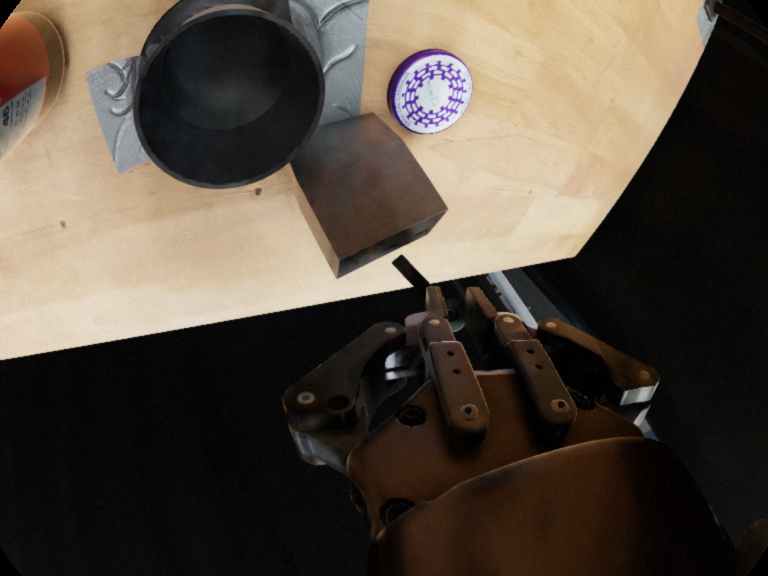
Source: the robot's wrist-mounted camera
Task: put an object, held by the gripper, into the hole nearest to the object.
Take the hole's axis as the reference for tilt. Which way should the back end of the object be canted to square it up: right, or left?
It should be canted left.

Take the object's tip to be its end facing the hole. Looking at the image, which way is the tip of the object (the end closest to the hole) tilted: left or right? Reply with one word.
left

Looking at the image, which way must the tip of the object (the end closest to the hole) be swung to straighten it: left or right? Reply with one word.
right
